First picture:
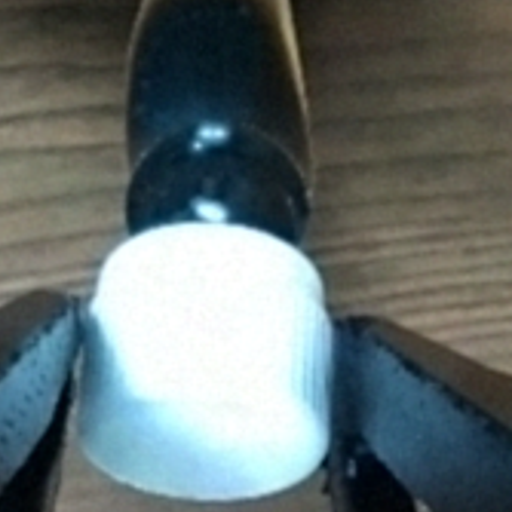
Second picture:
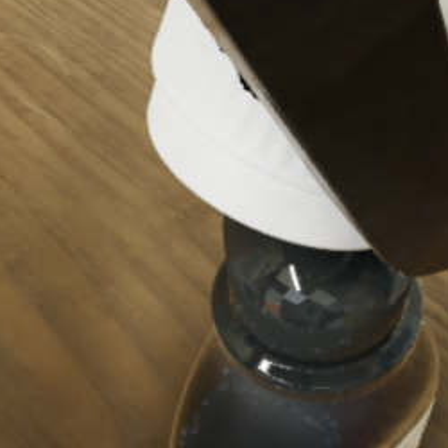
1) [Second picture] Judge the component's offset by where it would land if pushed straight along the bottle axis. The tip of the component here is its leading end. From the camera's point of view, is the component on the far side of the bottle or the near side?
The near side

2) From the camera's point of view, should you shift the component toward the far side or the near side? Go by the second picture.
The far side

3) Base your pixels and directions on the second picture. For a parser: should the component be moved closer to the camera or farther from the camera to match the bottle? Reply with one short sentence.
It should be moved farther from the camera.

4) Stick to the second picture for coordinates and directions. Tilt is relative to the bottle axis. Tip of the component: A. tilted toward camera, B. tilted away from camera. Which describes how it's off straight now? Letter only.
A

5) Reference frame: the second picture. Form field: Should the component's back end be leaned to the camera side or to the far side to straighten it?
The back end should be leaned 13° to the camera side.

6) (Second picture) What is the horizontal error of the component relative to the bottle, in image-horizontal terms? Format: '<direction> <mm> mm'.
left 4.0 mm

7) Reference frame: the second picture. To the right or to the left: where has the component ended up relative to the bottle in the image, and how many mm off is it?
To the left, 4.0 mm

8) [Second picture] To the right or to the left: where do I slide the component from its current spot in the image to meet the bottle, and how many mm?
To the right, 4.0 mm

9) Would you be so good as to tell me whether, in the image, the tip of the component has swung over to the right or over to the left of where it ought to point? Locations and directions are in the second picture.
It has swung 19° over to the left.

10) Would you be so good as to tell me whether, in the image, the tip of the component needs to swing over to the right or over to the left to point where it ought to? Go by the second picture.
It needs to swing 19° over to the right.
